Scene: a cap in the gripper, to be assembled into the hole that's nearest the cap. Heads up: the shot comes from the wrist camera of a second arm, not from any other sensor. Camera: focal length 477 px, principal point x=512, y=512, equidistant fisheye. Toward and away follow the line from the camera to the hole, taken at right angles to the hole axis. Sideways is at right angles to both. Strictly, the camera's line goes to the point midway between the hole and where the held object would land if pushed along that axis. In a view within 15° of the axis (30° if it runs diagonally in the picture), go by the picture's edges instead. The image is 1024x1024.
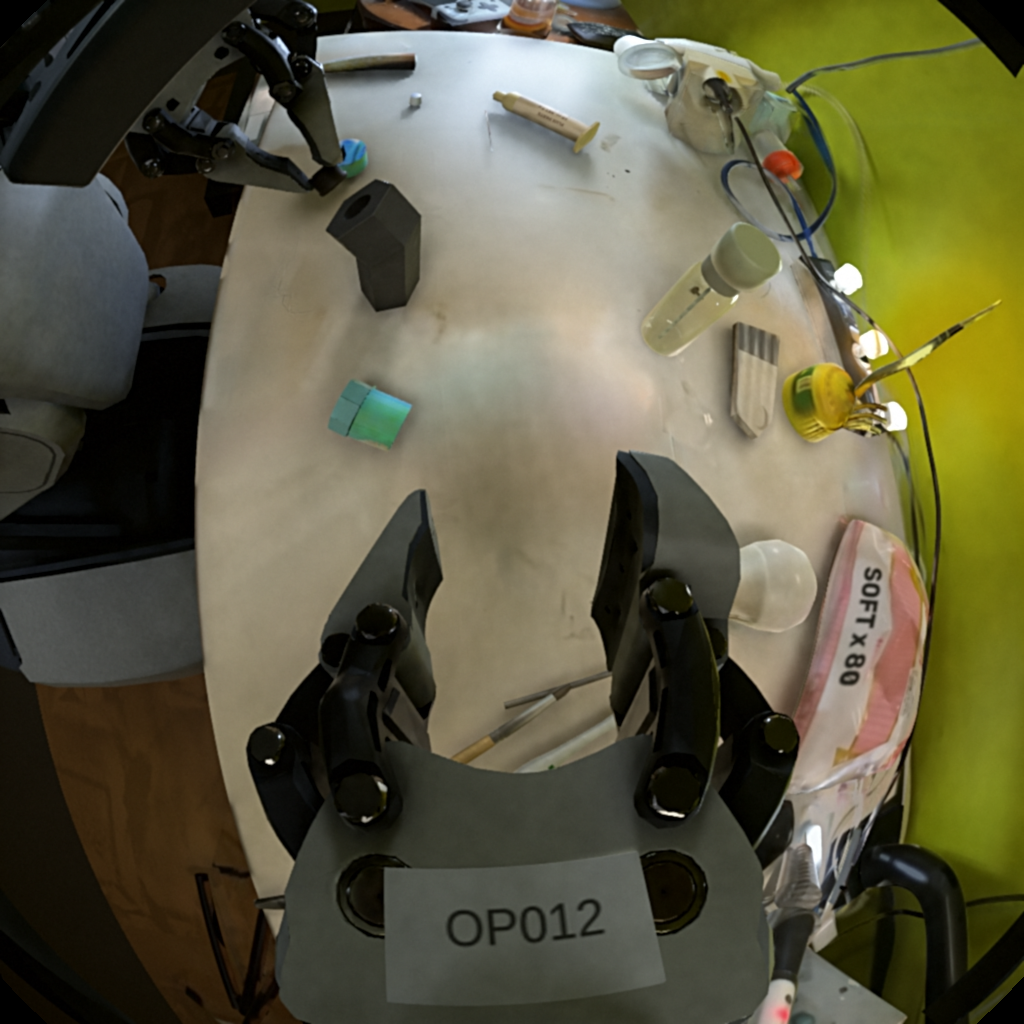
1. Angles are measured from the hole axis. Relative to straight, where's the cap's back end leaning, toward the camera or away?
It's leaning away from the camera.

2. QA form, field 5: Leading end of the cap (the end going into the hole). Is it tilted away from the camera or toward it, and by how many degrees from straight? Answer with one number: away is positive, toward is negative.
-11.7°

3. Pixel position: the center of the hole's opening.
x=357, y=206

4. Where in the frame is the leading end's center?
x=334, y=185

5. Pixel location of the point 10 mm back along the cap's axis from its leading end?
x=321, y=171

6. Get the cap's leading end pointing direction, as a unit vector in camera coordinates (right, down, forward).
[0.51, 0.42, 0.75]

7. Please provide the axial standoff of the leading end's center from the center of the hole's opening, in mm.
17.9 mm

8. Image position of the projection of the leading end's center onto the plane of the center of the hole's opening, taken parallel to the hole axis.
x=358, y=208

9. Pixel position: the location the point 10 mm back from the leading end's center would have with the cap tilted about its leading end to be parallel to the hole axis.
x=320, y=172
